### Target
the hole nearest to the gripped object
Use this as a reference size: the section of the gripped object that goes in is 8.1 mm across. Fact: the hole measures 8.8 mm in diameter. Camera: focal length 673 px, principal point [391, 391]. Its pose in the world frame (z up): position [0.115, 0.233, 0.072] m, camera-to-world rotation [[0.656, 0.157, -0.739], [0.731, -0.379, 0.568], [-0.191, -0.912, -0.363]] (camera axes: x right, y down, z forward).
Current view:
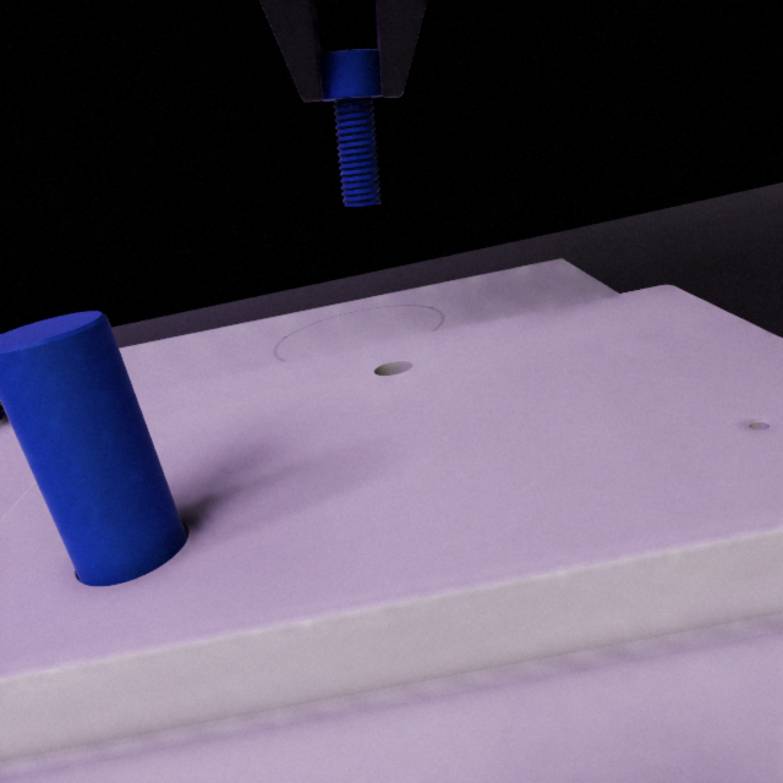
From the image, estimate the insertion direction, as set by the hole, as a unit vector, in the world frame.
[0.00, 0.00, -1.00]
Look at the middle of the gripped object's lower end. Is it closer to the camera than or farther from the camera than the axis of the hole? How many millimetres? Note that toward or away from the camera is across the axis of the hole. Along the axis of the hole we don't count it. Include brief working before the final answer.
Leading end at [362, 204], hole at [393, 367]
Gap along the axis ≈ 37.6 mm
Pushed straight in, it lands at [396, 370]
Its miss has a component of 3.2 px closer to the camera
Scale that way ≈ 1.44 px/mm
Offset = 3.2 / 1.44 = 2.2 mm
So: closer, 2.2 mm
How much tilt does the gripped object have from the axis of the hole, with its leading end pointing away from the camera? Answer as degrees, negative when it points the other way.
1
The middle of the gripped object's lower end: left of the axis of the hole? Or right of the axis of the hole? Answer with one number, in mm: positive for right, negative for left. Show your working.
Leading end at [362, 204], hole at [393, 367]
Gap along the axis ≈ 37.6 mm
Pushed straight in, it lands at [396, 370]
Its miss has a component of 2.0 px right
Scale that way ≈ 4.34 px/mm
Offset = 2.0 / 4.34 = 0.5 mm
So: 0.5
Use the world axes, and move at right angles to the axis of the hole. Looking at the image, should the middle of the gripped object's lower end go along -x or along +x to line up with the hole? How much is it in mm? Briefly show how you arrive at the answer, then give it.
Move right ≈ -0.5 mm, along [0.62, 0.79, 0.00]
Move farther from the camera ≈ 2.2 mm, along [-0.79, 0.62, 0.00]
x: -0.5 × 0.62 + 2.2 × -0.79 = -2.0 mm
So: -x, 2.0 mm
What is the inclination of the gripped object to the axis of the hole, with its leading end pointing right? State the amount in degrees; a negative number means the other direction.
-7
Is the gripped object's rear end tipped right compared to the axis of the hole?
yes
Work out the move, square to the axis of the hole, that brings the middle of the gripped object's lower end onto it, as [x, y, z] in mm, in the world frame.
[-2.0, 1.0, 0.0]
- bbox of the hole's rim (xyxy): [374, 360, 412, 375]
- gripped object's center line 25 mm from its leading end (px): [350, 72]
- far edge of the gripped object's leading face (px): [361, 202]
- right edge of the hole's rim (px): [412, 363]
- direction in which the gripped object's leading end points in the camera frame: [0.07, 0.93, 0.37]
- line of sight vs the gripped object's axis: 84 deg
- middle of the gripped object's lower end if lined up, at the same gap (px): [359, 203]
